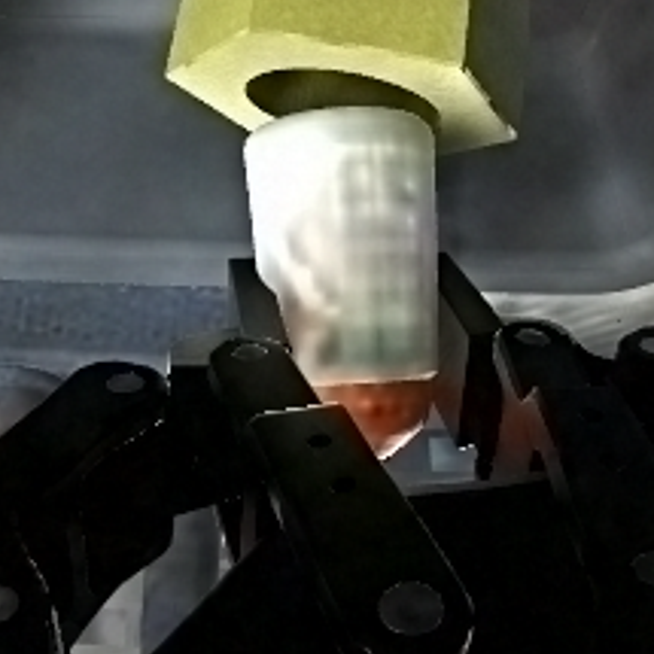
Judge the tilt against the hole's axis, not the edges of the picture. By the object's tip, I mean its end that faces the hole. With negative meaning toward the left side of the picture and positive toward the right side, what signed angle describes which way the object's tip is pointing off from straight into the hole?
-14°
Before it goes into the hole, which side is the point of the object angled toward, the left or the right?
It's angled toward the left.
